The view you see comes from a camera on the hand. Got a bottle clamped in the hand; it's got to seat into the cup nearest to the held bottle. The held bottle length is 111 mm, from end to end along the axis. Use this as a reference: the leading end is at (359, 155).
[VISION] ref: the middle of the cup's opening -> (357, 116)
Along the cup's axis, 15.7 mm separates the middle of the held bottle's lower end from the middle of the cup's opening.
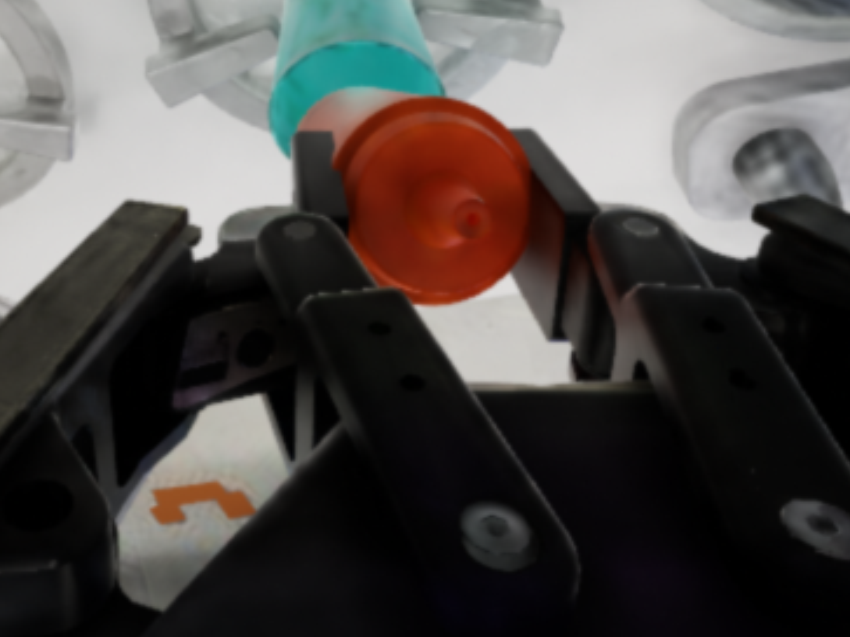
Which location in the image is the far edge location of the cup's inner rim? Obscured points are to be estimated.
(363, 179)
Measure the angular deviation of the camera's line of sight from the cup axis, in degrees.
38
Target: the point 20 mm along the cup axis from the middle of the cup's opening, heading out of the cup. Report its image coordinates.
(361, 164)
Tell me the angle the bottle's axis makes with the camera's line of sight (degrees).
9
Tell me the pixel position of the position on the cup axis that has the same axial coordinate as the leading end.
(360, 153)
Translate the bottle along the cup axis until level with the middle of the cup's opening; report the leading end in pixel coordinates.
(356, 117)
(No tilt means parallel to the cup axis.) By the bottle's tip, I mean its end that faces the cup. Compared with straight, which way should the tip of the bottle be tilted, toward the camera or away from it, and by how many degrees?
Toward the camera, 36°
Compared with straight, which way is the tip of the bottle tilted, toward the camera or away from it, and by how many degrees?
Away from the camera, 36°
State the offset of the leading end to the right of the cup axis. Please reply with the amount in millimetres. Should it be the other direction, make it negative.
0
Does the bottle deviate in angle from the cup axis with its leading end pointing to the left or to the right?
Left
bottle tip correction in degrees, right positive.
7
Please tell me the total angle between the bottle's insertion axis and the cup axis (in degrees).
37
